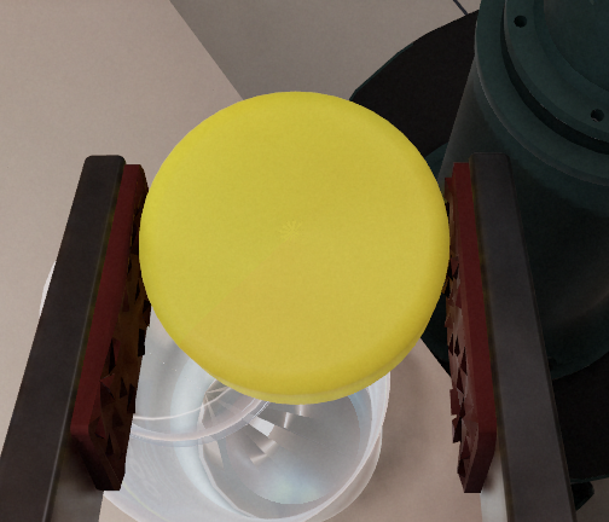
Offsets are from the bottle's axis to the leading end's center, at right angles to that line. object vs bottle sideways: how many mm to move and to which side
22 mm, left

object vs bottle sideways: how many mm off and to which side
22 mm, right

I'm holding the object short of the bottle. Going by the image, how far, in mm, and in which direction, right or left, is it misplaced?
22 mm, right

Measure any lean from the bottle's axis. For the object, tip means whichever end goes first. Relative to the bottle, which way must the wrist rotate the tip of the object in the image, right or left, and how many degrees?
Right, 2 degrees

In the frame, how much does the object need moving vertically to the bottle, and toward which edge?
5 mm, toward the bottom edge

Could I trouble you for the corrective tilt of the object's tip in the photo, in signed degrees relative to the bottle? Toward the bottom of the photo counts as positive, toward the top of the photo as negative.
+3°

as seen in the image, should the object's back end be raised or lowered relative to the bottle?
it should be raised.

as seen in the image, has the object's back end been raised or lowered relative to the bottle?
it's been lowered.
